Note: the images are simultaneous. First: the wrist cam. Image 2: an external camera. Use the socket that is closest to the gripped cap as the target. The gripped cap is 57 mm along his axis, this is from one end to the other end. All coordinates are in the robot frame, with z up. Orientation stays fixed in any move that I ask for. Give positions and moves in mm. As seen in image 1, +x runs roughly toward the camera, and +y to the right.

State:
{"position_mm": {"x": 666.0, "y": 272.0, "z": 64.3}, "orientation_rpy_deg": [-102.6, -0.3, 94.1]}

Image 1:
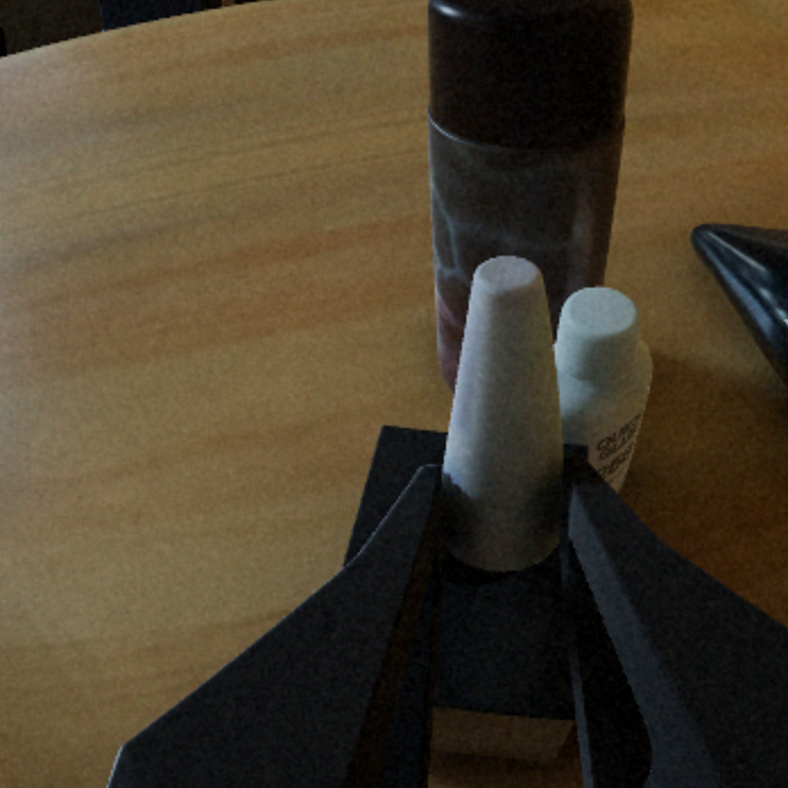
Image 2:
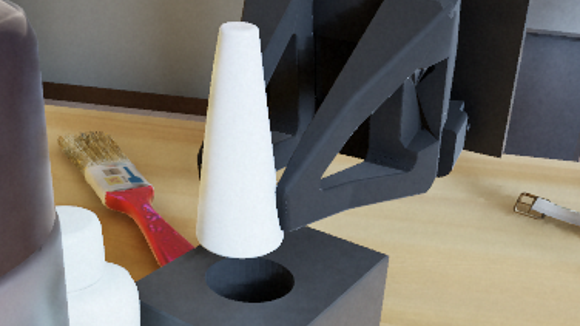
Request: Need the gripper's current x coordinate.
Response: 666.0 mm
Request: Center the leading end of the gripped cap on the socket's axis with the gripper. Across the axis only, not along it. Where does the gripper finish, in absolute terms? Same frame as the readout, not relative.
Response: {"x": 663.3, "y": 266.6, "z": 64.3}
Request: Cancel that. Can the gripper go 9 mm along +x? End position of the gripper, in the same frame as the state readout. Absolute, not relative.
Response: {"x": 675.0, "y": 272.0, "z": 64.3}
